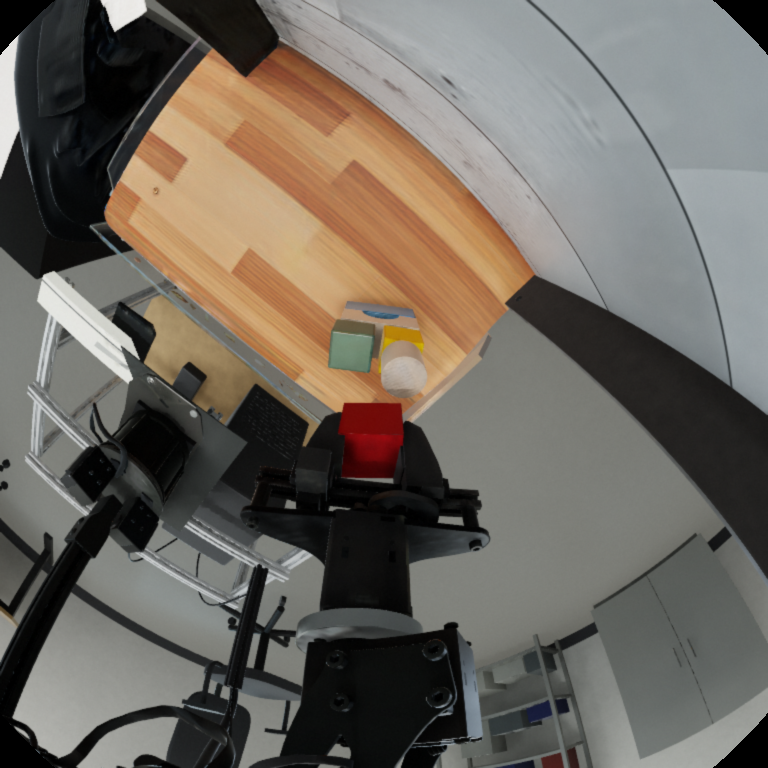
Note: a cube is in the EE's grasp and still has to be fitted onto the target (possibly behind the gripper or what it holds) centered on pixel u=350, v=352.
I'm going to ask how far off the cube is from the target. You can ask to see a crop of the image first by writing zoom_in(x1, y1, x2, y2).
zoom_in(270, 260, 450, 440)
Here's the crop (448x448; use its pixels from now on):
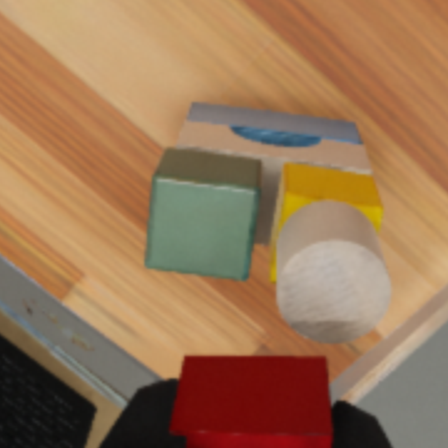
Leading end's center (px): [255, 410]
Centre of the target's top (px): [200, 230]
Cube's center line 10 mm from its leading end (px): [254, 436]
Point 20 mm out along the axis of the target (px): [194, 259]
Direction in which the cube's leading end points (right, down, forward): [0.00, -0.46, 0.89]
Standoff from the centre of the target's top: 61.7 mm
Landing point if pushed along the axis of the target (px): [259, 289]
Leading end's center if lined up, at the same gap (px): [179, 339]

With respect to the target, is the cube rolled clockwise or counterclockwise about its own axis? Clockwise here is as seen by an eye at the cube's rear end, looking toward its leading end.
Counterclockwise

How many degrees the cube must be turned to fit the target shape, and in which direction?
8° clockwise

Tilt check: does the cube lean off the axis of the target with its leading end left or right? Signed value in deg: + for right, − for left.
1

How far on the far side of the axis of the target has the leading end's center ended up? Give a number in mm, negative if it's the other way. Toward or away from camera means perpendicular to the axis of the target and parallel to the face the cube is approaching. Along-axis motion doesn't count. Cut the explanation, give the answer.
16.0

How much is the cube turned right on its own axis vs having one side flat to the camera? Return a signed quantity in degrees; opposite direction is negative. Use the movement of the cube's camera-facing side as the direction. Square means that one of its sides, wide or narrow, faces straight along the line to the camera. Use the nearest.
-3

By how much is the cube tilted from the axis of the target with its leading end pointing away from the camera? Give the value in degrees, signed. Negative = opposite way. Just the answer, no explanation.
0
